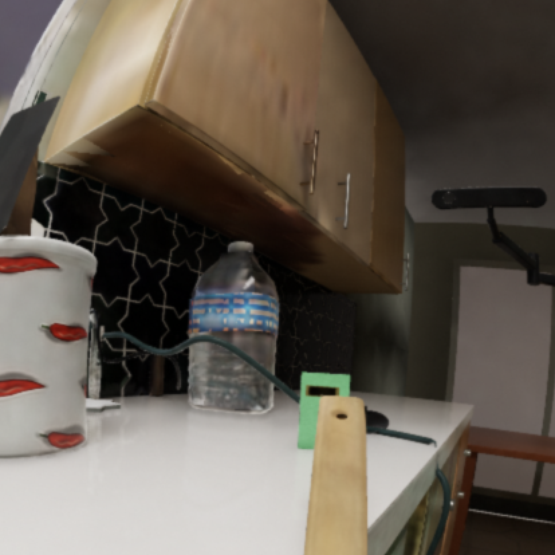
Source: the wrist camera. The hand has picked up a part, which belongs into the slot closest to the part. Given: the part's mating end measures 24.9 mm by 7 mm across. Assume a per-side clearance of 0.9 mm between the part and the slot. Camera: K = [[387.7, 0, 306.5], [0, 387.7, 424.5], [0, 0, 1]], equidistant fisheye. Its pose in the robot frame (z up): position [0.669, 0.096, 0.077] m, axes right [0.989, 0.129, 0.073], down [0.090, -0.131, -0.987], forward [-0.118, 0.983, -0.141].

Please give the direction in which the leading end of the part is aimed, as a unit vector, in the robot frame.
[-0.06, 0.90, 0.43]
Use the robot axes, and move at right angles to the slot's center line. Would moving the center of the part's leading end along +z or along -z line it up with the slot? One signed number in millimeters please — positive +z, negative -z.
-3.6
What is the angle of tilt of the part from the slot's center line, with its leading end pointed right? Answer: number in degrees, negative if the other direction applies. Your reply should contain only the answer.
7
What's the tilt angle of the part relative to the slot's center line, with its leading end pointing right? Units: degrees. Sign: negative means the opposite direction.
7
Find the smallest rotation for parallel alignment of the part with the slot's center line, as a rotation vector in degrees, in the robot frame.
[-25, -4, 5]
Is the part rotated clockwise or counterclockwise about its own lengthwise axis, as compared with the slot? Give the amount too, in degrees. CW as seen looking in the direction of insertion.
Counterclockwise, 3°
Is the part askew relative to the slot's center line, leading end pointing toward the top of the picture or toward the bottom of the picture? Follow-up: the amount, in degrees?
Up, 25°
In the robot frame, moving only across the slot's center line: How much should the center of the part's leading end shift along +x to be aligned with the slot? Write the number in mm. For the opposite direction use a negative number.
0.0
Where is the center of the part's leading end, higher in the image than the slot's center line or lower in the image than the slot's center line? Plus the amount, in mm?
Higher, 3.6 mm
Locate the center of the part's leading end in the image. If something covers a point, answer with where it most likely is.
(341, 400)
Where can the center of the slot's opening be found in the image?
(322, 391)
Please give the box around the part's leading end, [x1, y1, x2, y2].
[322, 394, 360, 406]
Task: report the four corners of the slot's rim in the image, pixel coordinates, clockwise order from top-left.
(309, 386), (336, 387), (335, 396), (308, 395)
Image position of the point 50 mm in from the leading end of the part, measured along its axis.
(339, 453)
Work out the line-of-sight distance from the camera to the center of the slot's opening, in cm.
37.4 cm
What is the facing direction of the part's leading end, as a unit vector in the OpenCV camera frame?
[0.09, -0.55, 0.83]
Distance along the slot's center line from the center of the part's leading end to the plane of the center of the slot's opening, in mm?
Unclear when looking along the axis: probably 138 to 176 mm. A look from the side would settle it.
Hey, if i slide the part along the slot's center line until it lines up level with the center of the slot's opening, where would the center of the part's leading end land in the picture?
(322, 387)
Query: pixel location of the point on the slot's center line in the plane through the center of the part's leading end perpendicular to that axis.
(341, 406)
